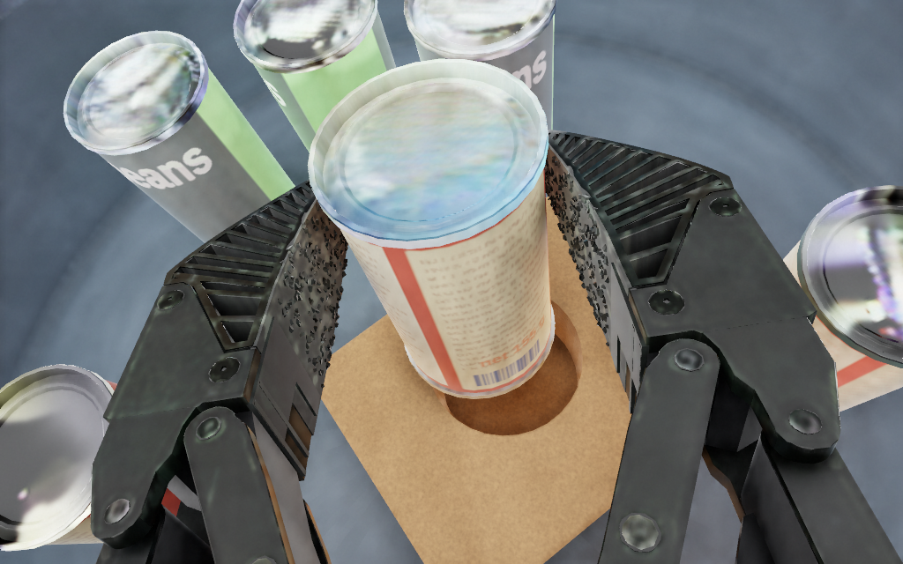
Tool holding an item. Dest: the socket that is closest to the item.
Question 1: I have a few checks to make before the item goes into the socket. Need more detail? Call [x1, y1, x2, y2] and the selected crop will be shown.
[310, 60, 750, 500]
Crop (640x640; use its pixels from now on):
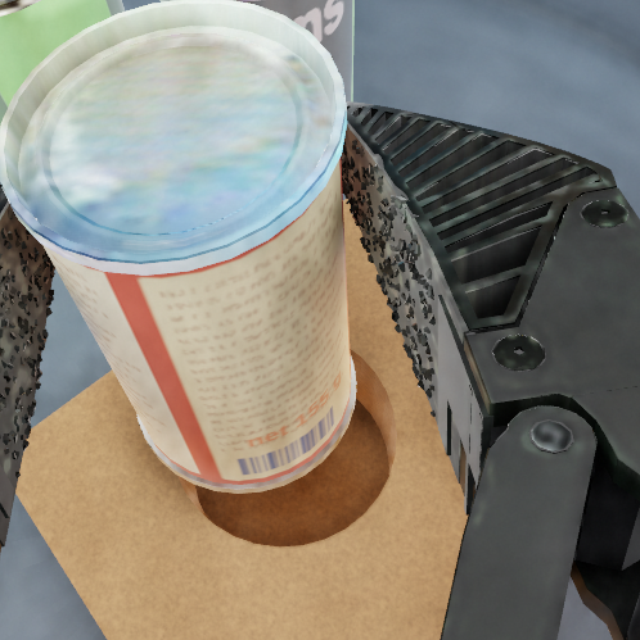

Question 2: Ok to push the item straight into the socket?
No. Swing the item's top 8° toward the viewer, pivoting on its leading end. Shift the item 5.3 mm to the right and 10.6 mm toward the viewer. Then guide it straight in.
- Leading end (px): (244, 388)
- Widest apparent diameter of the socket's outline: 226 px
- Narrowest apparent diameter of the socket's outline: 217 px
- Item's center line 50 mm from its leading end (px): (209, 265)
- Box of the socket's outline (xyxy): [170, 328, 395, 546]
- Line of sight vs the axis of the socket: 16°
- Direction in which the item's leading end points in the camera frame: [0.17, 0.51, 0.84]
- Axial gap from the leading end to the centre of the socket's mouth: 6.0 mm
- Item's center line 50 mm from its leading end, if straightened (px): (214, 299)
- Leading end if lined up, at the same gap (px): (279, 424)
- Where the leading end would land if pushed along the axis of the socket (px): (247, 396)
